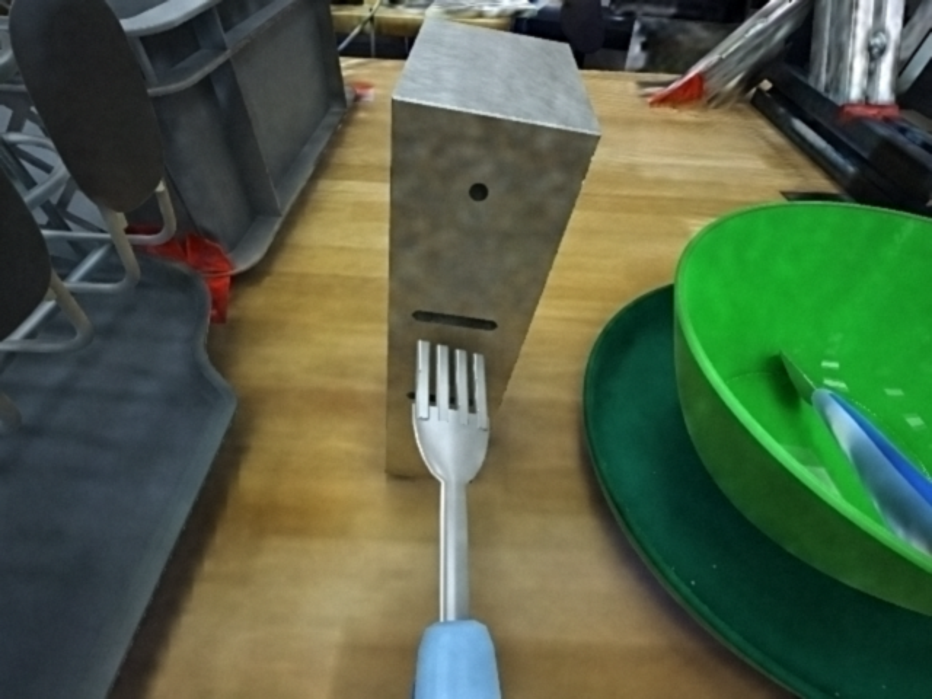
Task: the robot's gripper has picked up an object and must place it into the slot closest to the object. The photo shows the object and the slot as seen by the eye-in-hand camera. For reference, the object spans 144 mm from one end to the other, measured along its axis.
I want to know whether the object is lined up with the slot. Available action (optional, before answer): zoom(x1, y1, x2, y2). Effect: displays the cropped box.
zoom(290, 150, 730, 590)
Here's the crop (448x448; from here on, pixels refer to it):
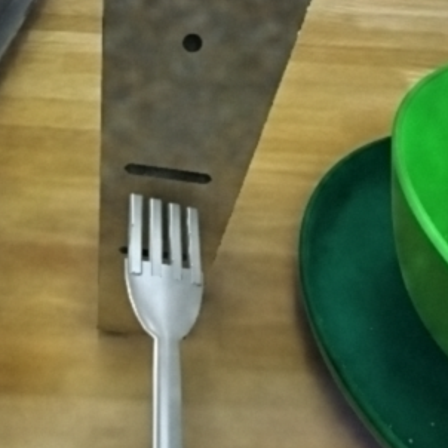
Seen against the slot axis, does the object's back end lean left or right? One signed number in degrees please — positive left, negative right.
-5
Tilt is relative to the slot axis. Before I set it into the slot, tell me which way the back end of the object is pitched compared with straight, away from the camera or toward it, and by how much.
Away from the camera by 10°
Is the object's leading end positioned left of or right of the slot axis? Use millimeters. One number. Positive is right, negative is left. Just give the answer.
-0.3
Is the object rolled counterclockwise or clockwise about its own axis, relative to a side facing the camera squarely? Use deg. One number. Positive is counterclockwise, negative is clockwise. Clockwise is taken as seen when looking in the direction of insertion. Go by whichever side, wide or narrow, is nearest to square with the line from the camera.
-26
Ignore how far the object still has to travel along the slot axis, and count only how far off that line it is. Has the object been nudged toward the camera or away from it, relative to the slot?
Away from it
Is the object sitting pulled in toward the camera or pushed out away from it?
Pushed out away from the camera, 5.4 mm.
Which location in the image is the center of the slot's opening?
(168, 173)
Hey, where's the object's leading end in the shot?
(164, 201)
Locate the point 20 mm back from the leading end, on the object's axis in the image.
(165, 281)
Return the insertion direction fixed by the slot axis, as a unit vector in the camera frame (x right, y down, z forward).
[0.05, -0.75, 0.66]
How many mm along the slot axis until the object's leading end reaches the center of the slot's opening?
3.9 mm
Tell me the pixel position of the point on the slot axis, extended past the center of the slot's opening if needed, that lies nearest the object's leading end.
(167, 185)
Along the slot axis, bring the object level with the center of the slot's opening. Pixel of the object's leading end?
(165, 189)
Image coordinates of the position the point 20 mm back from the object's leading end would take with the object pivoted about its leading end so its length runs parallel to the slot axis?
(157, 274)
